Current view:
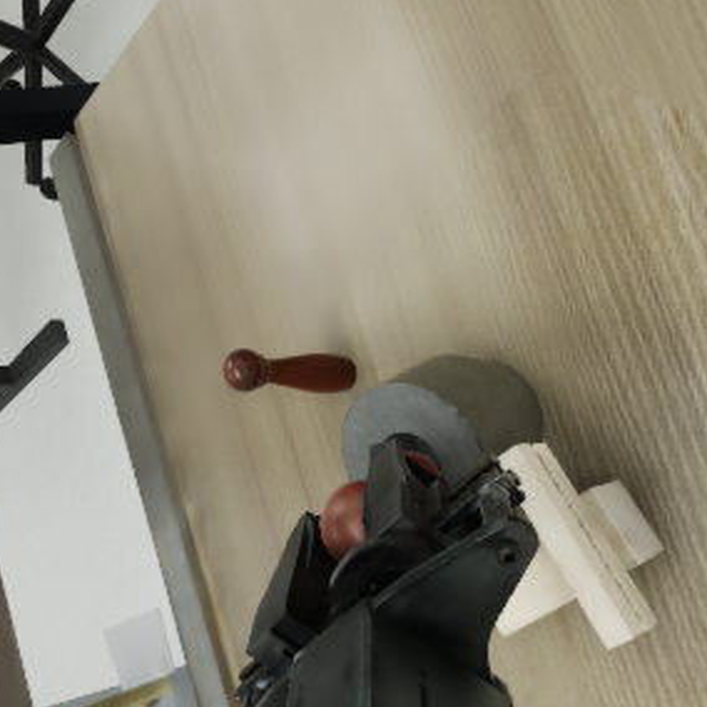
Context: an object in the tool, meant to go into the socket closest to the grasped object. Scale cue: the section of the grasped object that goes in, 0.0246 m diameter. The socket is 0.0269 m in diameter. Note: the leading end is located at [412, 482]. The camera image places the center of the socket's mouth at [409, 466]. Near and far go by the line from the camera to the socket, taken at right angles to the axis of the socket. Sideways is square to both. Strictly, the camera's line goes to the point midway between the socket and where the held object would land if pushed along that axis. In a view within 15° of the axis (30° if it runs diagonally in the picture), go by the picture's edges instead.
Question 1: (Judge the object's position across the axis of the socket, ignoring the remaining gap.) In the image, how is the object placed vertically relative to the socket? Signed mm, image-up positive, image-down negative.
-5.0 mm
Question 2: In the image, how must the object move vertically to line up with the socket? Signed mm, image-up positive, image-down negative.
+5.0 mm
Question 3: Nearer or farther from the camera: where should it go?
farther
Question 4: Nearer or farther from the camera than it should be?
nearer
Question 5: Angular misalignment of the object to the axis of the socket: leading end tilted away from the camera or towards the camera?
Away
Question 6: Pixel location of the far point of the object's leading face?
[389, 499]
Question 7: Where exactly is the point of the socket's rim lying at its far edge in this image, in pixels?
[388, 483]
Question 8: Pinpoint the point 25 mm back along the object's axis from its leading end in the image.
[390, 502]
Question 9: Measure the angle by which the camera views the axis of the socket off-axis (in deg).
40.3
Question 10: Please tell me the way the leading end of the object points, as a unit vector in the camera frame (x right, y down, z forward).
[0.33, -0.25, 0.91]
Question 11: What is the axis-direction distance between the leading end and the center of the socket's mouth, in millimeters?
6.9
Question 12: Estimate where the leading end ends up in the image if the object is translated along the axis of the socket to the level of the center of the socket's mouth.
[422, 474]
